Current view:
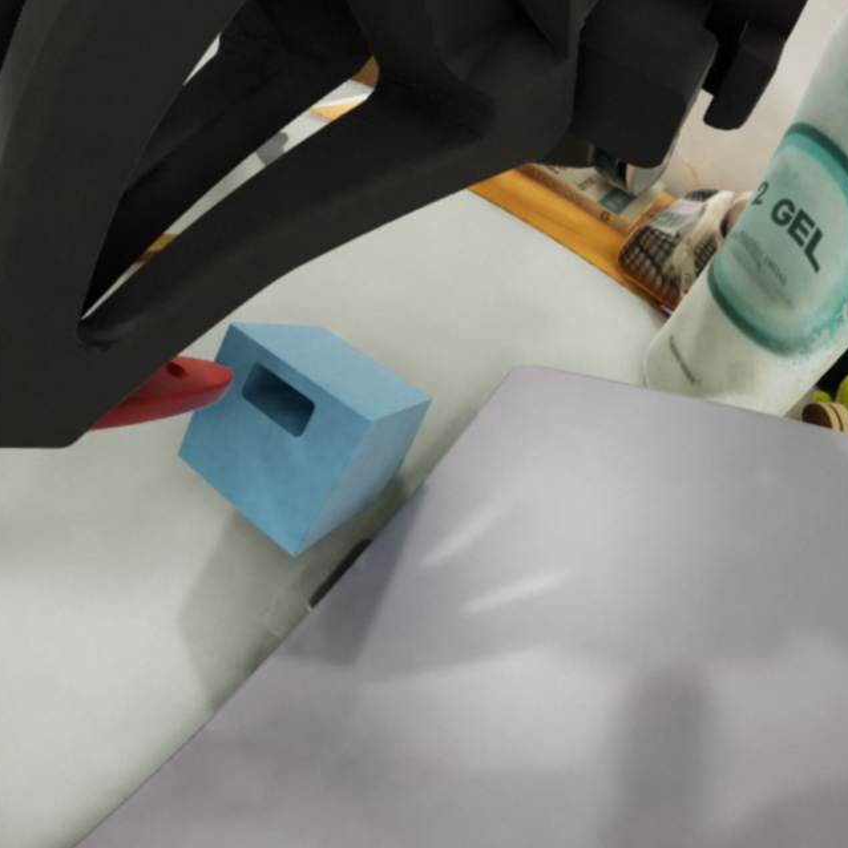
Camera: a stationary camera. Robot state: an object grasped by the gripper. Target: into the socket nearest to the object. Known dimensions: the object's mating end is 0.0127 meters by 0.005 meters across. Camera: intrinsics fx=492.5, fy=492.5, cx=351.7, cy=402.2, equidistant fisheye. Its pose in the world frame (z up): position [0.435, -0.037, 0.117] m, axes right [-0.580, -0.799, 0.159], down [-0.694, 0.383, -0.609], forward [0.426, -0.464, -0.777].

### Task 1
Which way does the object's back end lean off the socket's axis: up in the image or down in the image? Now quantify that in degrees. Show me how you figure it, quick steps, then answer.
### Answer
Leading end at (226, 380)
10 mm back along its center line: (188, 382)
If it were straight, that would be at (188, 385)
The difference has a component of 2.6 px up in the image
At about 6.05 px/mm, that's 2.6 / 6.05 = 0.4 mm
Its back end leans asin(0.4 / 10) = 2° that way, so its leading end points down in the image
So: 2° up

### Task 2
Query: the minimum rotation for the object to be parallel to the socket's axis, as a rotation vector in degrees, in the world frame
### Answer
[-2, -1, 1]

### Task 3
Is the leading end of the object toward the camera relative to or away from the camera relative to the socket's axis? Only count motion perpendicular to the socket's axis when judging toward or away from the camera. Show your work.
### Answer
Leading end at (226, 380), socket at (276, 399)
Gap along the axis ≈ 5.7 mm
Pushed straight in, it lands at (245, 378)
Its miss has a component of 27.6 px away from the camera
Scale that way ≈ 4.28 px/mm
Offset = 27.6 / 4.28 = 6.4 mm
So: away

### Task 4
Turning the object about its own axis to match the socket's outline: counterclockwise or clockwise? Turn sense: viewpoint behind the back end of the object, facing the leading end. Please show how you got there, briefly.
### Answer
Across its leading end, its midline runs from (220, 391) to (233, 369)
Matched to the socket, that would run from (221, 392) to (231, 368)
So it's rolled about 7° clockwise
So: counterclockwise

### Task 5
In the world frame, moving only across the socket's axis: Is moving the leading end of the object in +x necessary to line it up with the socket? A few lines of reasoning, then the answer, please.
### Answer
Move down in the image ≈ 4.8 mm, along [-0.74, 0.24, -0.62]
Move away from the camera ≈ -6.4 mm, along [0.63, 0.55, -0.54]
x: 4.8 × -0.74 + -6.4 × 0.63 = -7.6 mm
So: no

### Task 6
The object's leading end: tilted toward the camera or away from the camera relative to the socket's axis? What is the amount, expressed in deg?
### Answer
1° away

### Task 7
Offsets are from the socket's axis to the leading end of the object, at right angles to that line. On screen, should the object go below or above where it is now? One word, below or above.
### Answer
below

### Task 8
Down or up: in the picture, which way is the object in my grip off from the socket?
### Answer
up

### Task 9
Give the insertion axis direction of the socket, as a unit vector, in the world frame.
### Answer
[0.21, -0.80, -0.56]

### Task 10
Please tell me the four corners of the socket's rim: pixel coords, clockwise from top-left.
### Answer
(255, 359), (317, 404), (299, 440), (239, 394)

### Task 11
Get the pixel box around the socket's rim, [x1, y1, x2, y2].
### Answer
[239, 359, 317, 440]

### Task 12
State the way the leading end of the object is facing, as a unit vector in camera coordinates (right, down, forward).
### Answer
[0.41, -0.06, 0.91]

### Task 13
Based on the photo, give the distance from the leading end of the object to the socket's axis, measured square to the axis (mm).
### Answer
8.0
